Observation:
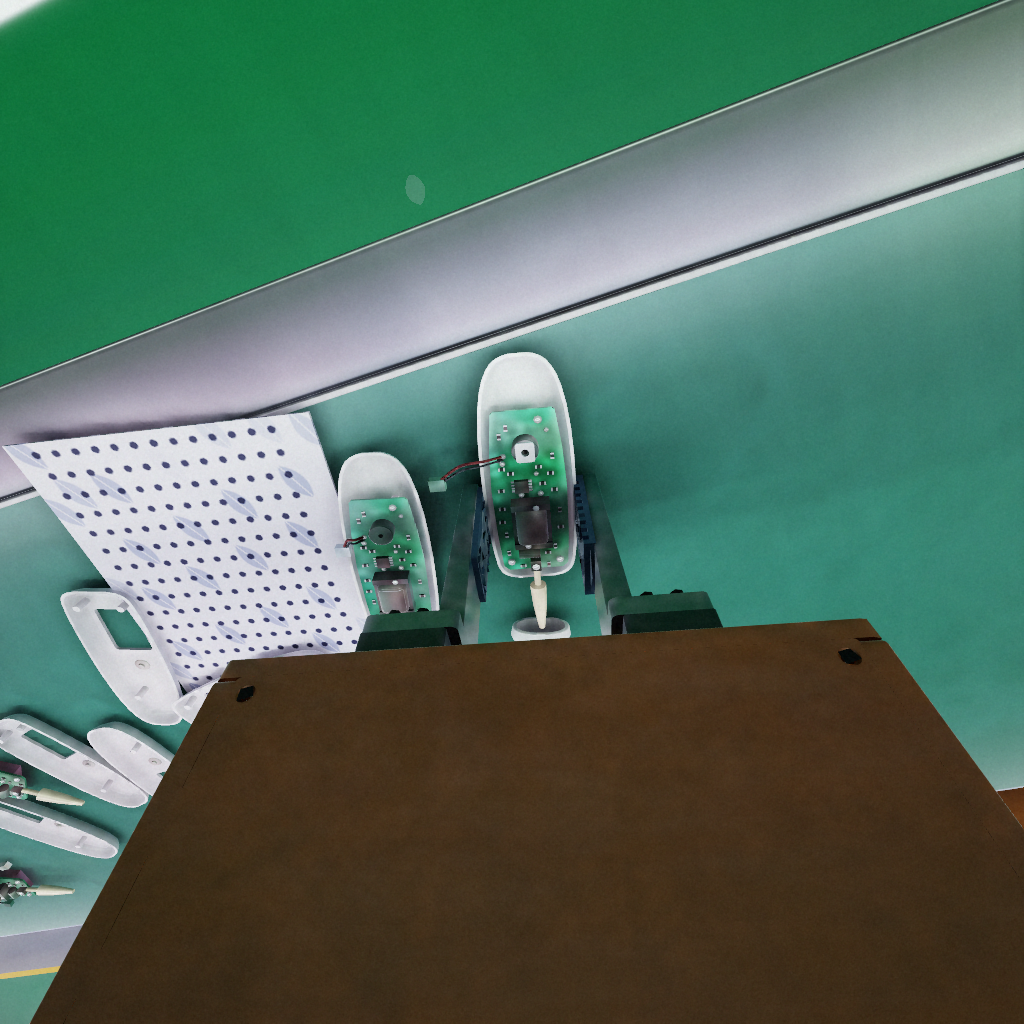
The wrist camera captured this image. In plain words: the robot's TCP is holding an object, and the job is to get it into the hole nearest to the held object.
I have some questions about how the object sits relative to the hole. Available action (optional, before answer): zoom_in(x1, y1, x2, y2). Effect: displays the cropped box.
zoom_in(490, 570, 590, 670)
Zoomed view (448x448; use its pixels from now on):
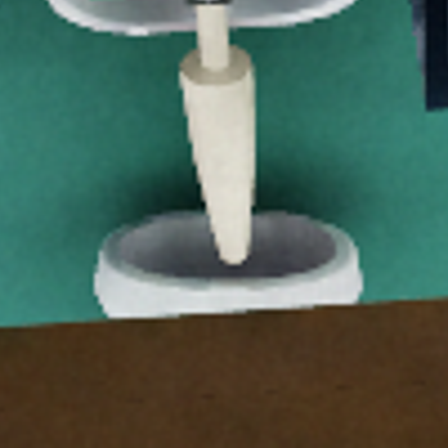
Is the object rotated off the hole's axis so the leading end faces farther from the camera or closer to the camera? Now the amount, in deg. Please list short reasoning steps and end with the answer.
Leading end at (233, 253)
30 mm back along its center line: (211, 19)
If it were straight, that would be at (236, 17)
The difference has a component of 1.9 px closer to the camera
At about 6.65 px/mm, that's 1.9 / 6.65 = 0.3 mm
Its back end leans asin(0.3 / 30) = 1° that way, so its leading end points farther from the camera
So: Farther, 1°
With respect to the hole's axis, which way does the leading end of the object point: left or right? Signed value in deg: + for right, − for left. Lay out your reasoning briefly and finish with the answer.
Leading end at (233, 253)
30 mm back along its center line: (211, 19)
If it were straight, that would be at (236, 17)
The difference has a component of 25.3 px left
At about 10.68 px/mm, that's 25.3 / 10.68 = 2.4 mm
Its back end leans asin(2.4 / 30) = 5° that way, so its leading end points right
So: +5
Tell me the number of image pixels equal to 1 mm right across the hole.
9.9
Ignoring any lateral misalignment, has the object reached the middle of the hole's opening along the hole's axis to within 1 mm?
Yes
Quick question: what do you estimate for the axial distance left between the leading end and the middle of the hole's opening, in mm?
0.7 mm
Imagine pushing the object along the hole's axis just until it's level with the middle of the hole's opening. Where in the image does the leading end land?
(233, 258)
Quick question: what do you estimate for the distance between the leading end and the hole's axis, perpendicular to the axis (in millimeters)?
1.7 mm
